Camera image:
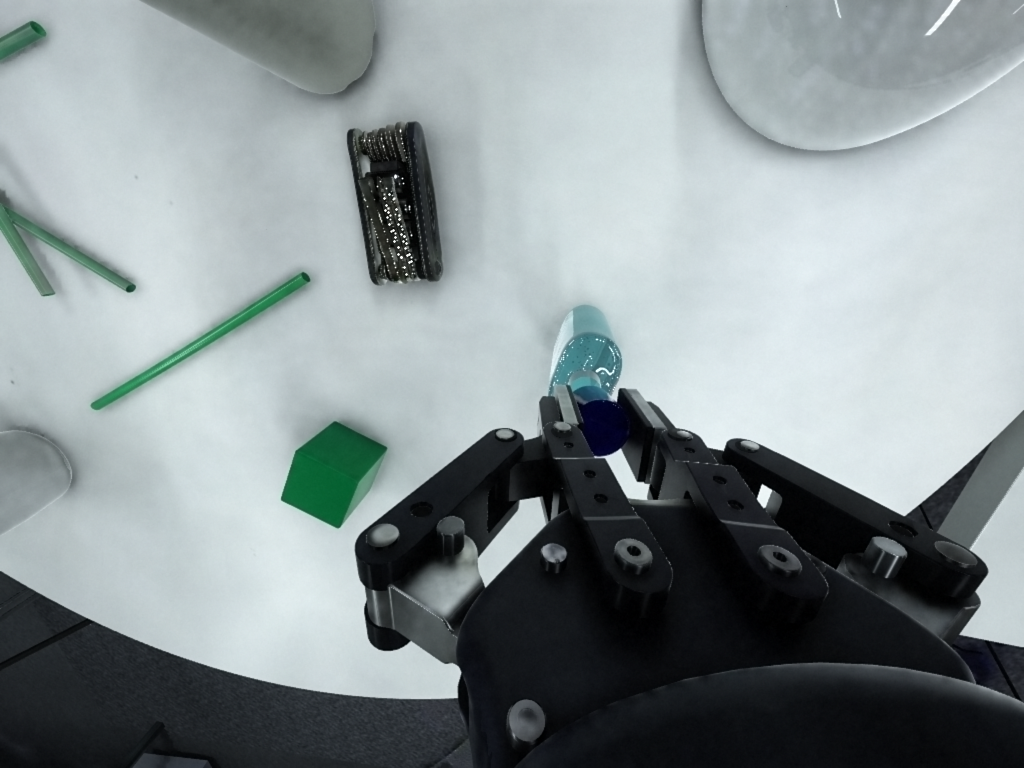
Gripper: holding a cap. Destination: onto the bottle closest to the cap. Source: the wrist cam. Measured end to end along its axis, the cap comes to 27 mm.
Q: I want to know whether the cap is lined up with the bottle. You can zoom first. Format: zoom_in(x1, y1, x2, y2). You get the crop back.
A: zoom_in(530, 330, 680, 480)
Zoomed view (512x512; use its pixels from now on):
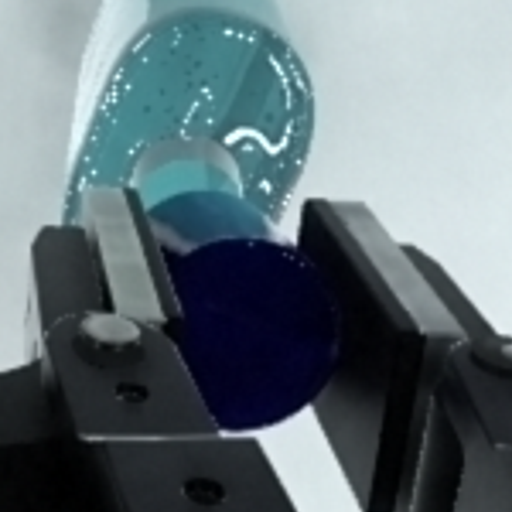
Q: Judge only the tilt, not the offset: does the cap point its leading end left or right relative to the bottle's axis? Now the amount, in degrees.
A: Left, 8°
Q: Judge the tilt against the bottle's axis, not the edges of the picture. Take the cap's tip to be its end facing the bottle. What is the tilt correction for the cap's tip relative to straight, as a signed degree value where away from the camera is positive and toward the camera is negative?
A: -7°
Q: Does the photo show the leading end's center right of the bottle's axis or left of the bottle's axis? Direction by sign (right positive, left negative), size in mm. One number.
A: 1.2
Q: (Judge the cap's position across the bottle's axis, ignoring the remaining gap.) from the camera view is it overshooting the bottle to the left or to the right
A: to the right
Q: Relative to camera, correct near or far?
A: Near
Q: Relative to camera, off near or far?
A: Far
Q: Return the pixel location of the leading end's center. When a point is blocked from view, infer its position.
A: (200, 271)
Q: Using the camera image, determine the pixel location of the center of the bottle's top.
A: (184, 186)
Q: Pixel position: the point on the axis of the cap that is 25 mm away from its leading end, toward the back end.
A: (237, 333)
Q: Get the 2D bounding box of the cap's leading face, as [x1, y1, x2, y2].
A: [116, 189, 286, 351]
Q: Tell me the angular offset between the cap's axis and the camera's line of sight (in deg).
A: 19°
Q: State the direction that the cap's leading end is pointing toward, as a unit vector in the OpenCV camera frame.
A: [0.03, -0.22, 0.98]
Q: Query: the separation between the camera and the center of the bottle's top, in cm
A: 19.2 cm
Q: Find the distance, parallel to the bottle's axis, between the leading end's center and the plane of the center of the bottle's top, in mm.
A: 15.5 mm
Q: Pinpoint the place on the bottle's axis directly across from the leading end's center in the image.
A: (187, 227)
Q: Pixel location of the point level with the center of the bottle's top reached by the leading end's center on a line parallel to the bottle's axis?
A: (196, 227)
